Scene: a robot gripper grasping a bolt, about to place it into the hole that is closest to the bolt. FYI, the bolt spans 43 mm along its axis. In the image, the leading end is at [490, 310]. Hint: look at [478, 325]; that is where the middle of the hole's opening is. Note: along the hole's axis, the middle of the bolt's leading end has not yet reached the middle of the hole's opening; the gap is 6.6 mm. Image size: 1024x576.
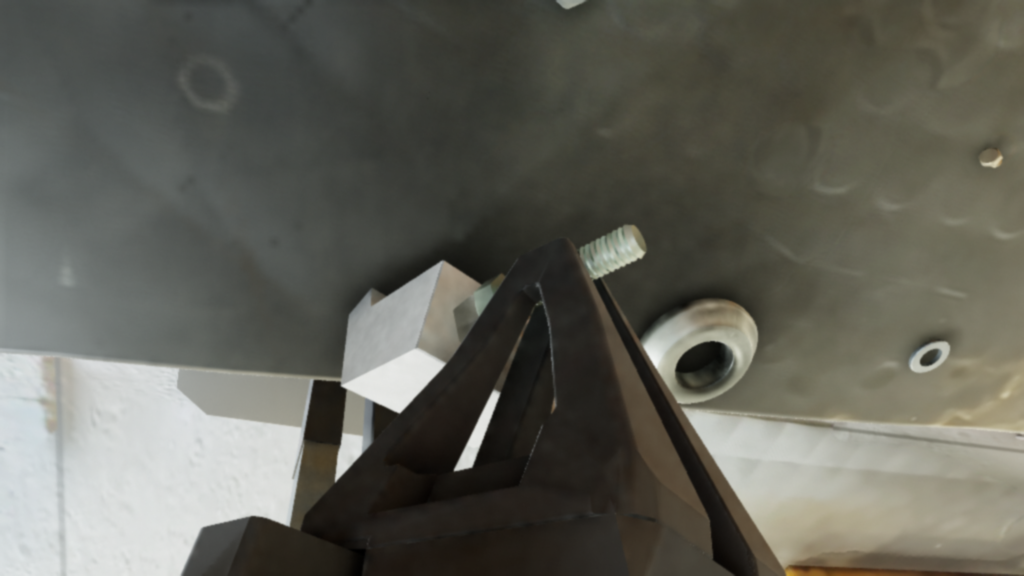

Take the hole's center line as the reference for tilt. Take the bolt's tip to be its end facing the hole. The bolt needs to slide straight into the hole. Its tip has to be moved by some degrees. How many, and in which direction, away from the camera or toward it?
14.2 degrees, away from the camera.
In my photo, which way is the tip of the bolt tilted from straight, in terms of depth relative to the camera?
Toward the camera
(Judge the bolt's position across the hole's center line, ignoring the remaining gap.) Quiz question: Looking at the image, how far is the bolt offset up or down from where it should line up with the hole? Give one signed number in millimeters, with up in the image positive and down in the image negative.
+1.9 mm
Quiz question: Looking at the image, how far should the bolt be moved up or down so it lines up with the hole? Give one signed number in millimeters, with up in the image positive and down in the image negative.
-1.9 mm
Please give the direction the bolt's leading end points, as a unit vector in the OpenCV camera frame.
[-0.79, 0.40, 0.47]
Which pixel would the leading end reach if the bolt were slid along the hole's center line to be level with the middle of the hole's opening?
[475, 318]
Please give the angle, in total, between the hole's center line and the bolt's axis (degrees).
14.2 deg
